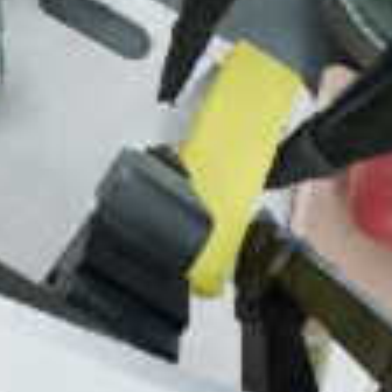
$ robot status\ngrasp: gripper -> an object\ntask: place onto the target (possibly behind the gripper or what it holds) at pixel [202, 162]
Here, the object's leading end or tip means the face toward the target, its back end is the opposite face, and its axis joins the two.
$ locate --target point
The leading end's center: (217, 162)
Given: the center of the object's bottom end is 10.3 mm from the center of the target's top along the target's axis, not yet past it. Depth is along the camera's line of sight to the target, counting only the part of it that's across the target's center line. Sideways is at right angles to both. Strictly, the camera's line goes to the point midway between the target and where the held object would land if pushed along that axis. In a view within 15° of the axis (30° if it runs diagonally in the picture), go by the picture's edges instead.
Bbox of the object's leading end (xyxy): [129, 49, 286, 303]
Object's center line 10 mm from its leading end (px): (232, 154)
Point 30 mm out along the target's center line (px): (244, 127)
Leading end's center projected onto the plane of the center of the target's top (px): (204, 173)
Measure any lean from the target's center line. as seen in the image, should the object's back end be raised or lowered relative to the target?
it should be raised.
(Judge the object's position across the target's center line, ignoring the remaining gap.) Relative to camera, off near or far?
Near
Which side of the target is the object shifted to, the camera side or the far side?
The camera side, 2.2 mm.
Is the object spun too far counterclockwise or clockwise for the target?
Counterclockwise
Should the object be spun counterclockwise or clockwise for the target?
Clockwise
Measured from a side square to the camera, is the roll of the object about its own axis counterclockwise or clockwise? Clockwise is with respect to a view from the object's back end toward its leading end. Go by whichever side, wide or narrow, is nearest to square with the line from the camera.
Counterclockwise
